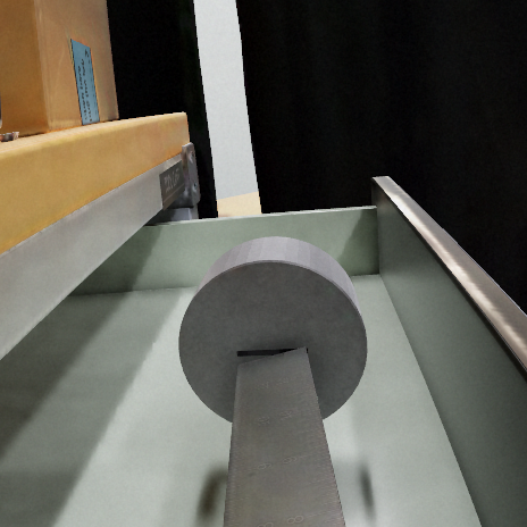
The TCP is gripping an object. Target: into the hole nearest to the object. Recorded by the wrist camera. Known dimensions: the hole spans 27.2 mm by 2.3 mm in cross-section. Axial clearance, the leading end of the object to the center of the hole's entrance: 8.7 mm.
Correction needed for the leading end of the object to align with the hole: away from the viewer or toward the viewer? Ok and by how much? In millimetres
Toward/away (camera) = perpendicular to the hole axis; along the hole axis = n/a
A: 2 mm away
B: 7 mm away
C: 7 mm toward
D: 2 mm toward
A
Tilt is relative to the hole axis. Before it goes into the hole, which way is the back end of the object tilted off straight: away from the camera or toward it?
The back end is tilted 5° toward the camera.
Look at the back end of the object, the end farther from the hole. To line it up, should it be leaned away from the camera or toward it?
Away
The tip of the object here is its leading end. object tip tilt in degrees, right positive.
-4
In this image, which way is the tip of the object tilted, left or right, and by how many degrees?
Left, 4 degrees
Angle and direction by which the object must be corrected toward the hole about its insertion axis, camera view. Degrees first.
11° clockwise
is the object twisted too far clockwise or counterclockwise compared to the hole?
counterclockwise
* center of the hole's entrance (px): x=272, y=352
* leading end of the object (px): x=271, y=357
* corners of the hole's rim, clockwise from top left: x=236, y=350, x=307, y=347, x=308, y=353, x=237, y=356
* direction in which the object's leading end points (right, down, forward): [0.02, -0.23, 0.97]
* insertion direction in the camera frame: [0.09, -0.31, 0.95]
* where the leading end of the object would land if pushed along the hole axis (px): x=272, y=347
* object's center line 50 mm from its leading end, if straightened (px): x=262, y=429
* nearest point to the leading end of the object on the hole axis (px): x=271, y=362
